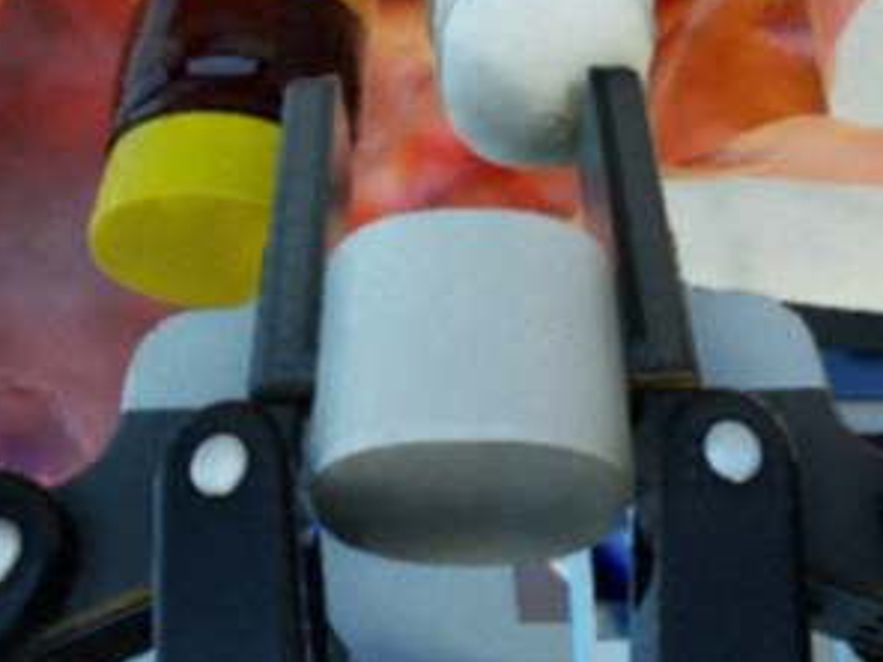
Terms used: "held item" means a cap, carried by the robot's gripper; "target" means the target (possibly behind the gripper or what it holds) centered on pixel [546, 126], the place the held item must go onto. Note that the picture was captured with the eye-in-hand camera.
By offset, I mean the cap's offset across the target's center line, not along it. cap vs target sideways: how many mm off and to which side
9.8 mm, left

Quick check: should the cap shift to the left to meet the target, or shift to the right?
It should shift to the right.

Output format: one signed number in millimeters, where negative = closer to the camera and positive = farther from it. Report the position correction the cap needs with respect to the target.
-1.8
